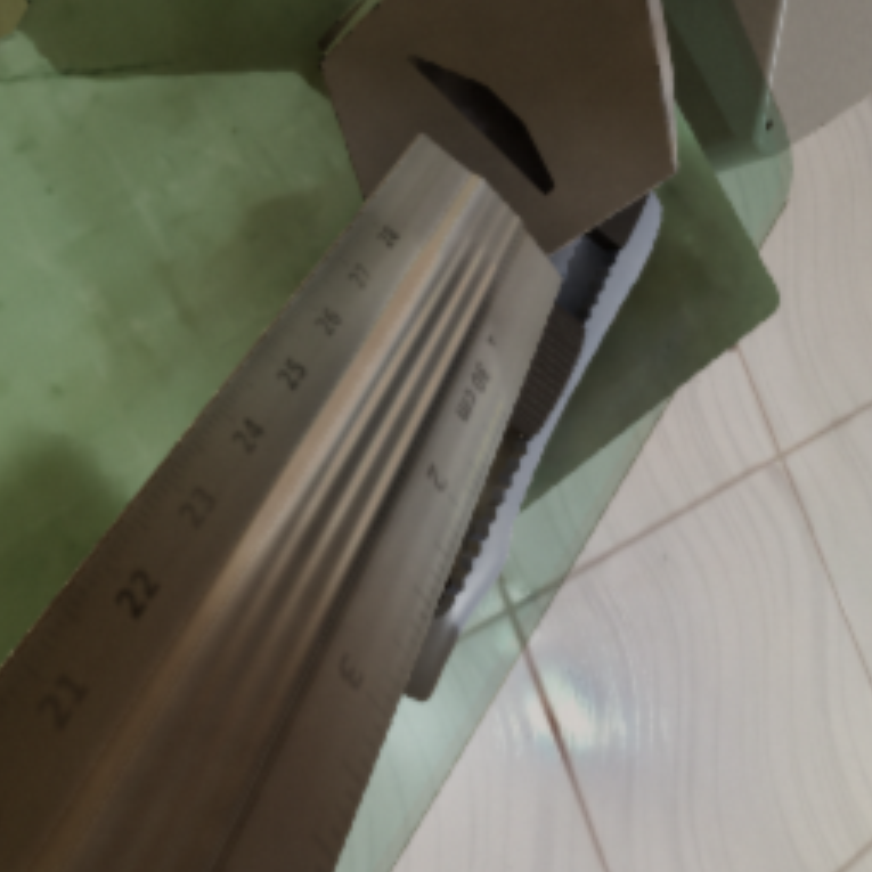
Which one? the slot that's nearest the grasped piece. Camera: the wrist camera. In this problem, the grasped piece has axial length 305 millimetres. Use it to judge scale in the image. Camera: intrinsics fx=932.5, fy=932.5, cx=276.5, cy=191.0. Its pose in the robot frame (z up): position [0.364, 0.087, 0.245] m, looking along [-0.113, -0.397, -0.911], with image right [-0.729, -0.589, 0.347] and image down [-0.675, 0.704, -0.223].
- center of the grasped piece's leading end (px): [495, 204]
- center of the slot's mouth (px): [491, 116]
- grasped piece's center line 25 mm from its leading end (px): [446, 292]
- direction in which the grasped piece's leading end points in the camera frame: [0.44, -0.46, 0.77]
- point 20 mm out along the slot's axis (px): [474, 168]
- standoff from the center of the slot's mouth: 27.6 mm
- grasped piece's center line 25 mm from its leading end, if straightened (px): [470, 298]
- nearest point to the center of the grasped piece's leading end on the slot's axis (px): [466, 191]
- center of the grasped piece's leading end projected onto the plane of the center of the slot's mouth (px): [516, 126]
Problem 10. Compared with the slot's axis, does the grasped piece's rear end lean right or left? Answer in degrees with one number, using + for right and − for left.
-7
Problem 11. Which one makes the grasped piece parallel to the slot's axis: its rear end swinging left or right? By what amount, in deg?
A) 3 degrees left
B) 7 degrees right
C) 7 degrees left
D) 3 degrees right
B
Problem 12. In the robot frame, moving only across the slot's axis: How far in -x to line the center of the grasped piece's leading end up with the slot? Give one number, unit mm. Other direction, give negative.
-4.4
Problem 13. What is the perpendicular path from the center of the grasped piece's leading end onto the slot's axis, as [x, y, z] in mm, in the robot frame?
[4.4, 1.0, -1.6]
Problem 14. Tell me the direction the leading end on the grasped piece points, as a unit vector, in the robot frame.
[-0.10, -0.89, -0.45]
